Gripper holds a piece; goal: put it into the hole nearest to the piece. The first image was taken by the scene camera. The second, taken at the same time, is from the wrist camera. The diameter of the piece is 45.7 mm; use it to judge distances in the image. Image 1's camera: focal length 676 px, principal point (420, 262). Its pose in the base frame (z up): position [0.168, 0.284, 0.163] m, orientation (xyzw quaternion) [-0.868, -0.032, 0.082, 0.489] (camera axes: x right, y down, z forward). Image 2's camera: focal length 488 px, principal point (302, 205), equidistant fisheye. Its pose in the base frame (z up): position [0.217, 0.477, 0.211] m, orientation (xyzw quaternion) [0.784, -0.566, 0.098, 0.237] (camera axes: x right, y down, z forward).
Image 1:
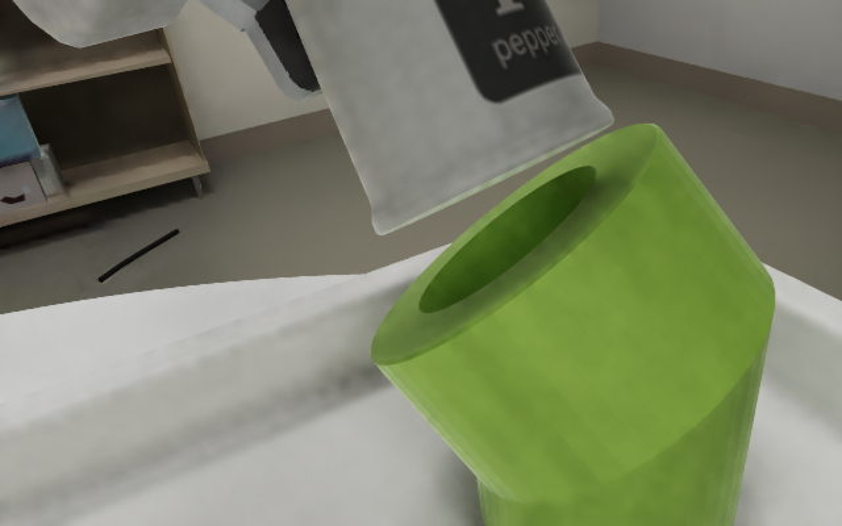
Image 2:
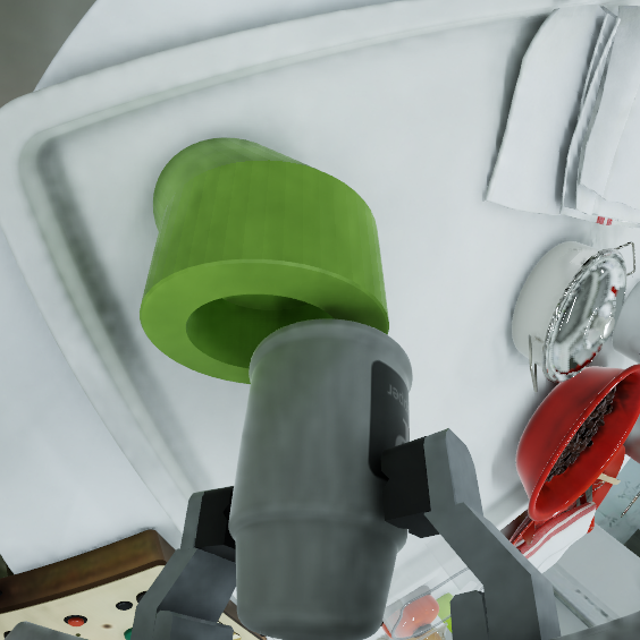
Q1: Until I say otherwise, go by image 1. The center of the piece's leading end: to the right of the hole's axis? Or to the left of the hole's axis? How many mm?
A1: Right, 5 mm
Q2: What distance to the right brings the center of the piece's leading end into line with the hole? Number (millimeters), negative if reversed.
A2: -5
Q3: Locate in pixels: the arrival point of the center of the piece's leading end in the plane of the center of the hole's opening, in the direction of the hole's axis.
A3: (539, 237)
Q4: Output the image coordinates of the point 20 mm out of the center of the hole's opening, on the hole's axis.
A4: (442, 164)
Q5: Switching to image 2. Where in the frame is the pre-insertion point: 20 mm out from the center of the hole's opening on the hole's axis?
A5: (260, 399)
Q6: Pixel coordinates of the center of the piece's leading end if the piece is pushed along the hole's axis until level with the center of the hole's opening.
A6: (329, 335)
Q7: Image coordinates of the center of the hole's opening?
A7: (263, 337)
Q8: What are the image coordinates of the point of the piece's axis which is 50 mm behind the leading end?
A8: (317, 540)
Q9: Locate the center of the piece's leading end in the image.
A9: (330, 375)
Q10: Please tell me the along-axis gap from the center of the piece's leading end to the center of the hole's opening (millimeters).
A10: 13 mm
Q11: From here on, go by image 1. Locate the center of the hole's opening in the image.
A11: (503, 237)
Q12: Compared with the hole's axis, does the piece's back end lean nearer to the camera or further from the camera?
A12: Further
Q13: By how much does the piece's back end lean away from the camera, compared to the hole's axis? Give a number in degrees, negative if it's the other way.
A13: 9
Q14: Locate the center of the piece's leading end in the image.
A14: (494, 182)
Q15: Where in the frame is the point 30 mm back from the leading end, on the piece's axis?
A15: (421, 28)
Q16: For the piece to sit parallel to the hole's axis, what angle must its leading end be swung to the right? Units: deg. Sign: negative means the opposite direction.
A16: 14
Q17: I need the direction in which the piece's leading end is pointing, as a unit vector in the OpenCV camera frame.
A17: [0.43, 0.90, 0.04]
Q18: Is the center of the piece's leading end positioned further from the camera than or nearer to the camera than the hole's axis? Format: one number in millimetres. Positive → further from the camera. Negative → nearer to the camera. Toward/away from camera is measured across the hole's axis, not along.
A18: -19
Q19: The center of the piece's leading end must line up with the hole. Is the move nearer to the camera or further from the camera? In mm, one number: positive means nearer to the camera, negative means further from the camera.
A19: -19
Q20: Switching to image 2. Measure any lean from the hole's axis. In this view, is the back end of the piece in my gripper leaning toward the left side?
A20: Yes
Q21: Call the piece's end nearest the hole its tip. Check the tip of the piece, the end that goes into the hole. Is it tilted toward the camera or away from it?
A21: Away from it
